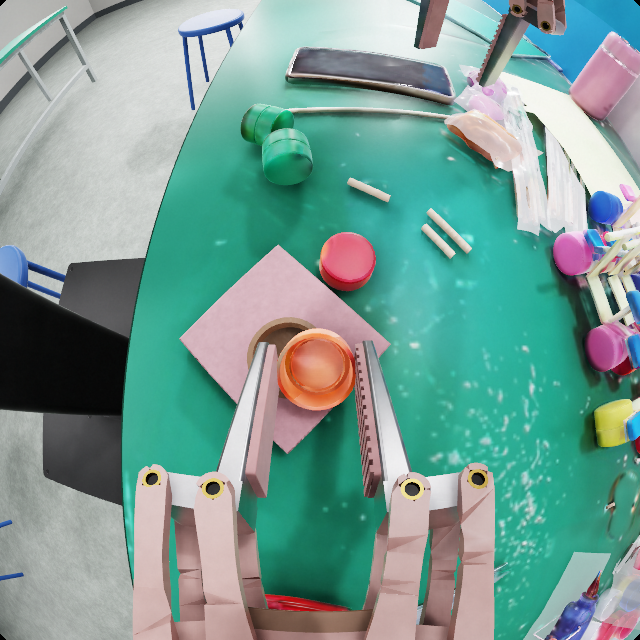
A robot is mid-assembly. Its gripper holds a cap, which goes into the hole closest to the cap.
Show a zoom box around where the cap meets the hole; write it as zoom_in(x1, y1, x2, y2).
zoom_in(190, 230, 440, 480)
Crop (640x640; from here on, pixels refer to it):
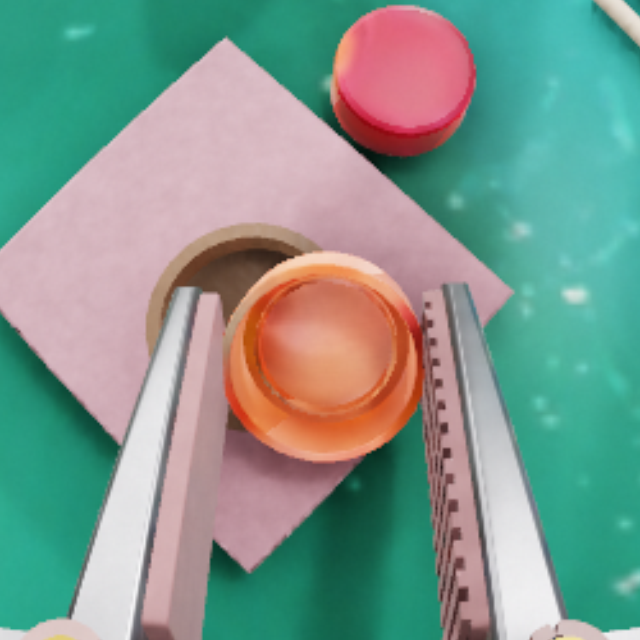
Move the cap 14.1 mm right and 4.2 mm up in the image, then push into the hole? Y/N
No. That move goes the wrong way. Tilt the cap's rear end 21° up in the image, pivoting on its lower end. Move the cap 14.1 mm left and 4.2 mm up in the image. Then push it straight in.
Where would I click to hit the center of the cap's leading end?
[326, 342]
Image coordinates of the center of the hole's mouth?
[249, 324]
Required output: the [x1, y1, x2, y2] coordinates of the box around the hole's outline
[159, 237, 341, 416]
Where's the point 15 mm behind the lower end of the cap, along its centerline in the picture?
[325, 365]
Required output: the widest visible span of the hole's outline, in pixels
183 px
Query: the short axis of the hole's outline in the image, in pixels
177 px
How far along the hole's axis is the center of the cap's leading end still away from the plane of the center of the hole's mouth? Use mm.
Unclear when looking along the axis: probably 0 to 14 mm. A look from the side would help.
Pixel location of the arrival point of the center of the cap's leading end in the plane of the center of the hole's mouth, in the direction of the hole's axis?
[325, 348]
